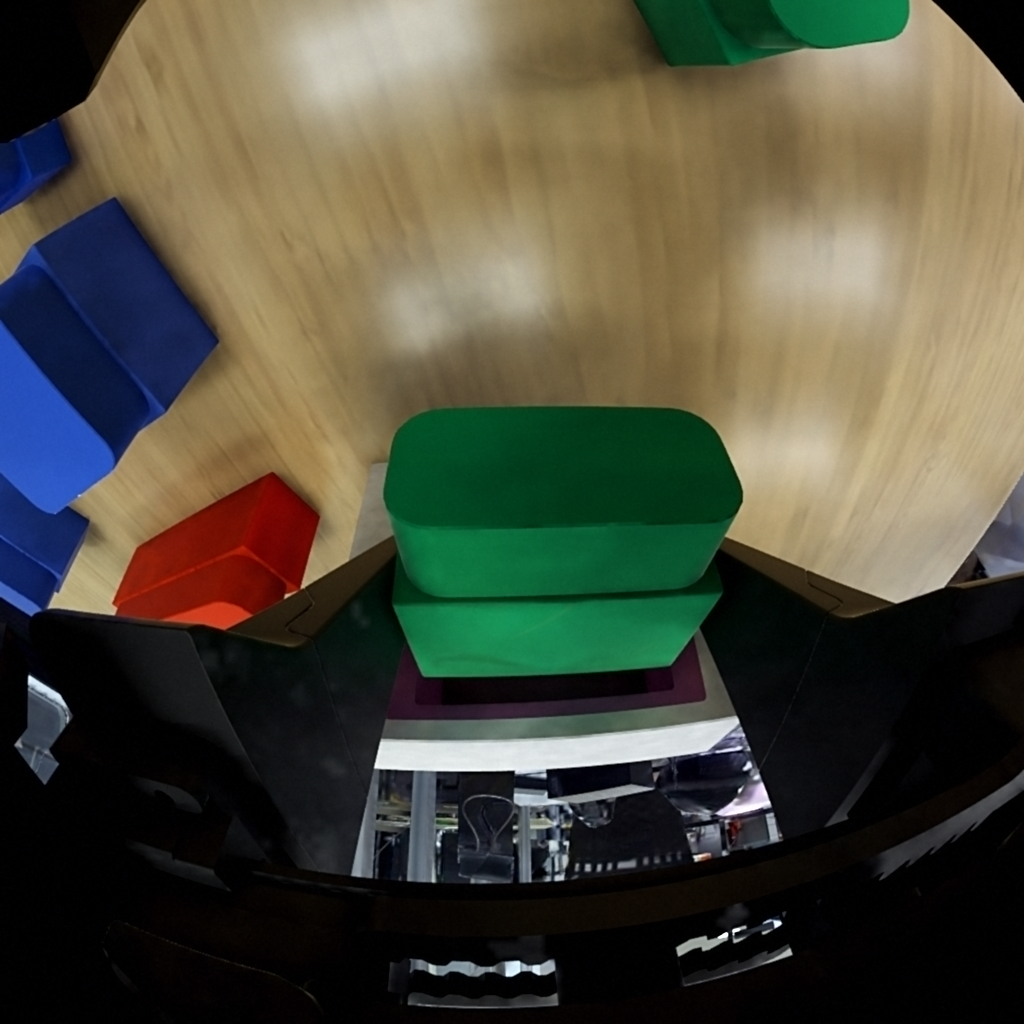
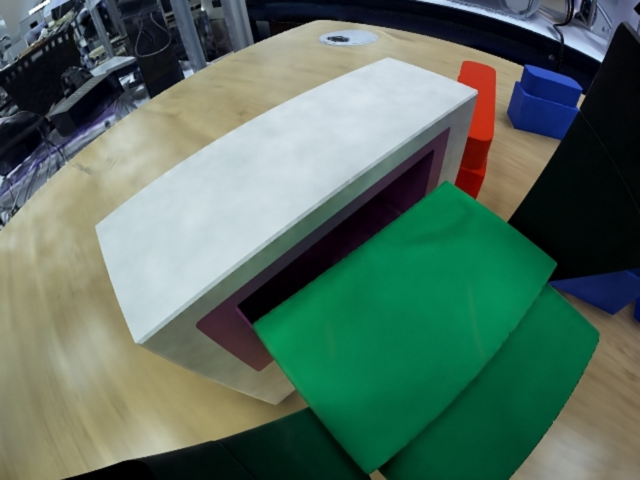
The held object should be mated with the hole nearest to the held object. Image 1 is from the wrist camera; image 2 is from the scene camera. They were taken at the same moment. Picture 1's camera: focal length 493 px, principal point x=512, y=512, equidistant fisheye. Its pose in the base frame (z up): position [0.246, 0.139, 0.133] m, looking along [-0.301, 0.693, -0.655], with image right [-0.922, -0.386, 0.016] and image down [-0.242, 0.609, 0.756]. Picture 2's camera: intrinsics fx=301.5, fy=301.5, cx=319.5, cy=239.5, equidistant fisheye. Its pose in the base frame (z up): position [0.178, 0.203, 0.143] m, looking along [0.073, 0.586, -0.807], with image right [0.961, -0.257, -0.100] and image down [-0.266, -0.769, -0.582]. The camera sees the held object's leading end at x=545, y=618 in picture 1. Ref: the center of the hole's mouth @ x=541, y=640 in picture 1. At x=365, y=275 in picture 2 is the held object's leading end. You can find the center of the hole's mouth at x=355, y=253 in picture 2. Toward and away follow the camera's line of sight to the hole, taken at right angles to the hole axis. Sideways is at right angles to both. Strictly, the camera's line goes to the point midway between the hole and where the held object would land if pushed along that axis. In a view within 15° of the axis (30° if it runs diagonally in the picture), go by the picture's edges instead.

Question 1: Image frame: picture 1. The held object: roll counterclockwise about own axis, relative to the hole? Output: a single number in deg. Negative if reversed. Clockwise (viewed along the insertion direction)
1
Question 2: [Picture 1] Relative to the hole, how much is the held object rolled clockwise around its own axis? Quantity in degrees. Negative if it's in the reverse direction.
-1
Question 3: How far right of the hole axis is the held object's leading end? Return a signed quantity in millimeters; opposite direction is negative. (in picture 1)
1.3
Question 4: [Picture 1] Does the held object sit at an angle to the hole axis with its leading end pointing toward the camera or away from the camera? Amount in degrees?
Away, 2°
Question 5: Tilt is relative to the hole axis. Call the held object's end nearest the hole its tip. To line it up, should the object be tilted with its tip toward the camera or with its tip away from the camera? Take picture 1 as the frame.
Tilt it 2° with its tip toward the camera.
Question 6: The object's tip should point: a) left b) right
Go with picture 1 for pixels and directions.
b
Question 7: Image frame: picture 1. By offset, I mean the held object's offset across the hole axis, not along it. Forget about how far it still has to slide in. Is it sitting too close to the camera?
No
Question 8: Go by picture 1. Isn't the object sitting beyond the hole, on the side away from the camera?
Yes
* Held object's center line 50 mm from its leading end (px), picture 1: x=563, y=491
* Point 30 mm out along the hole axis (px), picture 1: x=537, y=579
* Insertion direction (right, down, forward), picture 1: [0.08, 0.65, 0.75]
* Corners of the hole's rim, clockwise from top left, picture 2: x=233, y=307, x=434, y=147, x=418, y=224, x=275, y=353
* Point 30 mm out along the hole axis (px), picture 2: x=442, y=325
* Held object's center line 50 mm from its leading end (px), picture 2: x=501, y=407
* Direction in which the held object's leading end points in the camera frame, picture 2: [-0.60, -0.59, 0.54]
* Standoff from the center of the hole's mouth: 5.3 mm
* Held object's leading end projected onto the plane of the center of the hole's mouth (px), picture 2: x=352, y=263
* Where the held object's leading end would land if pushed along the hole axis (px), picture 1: x=546, y=628
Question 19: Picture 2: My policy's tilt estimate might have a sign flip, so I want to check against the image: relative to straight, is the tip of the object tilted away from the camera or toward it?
The tip is tilted away from the camera.
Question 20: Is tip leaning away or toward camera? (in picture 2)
away
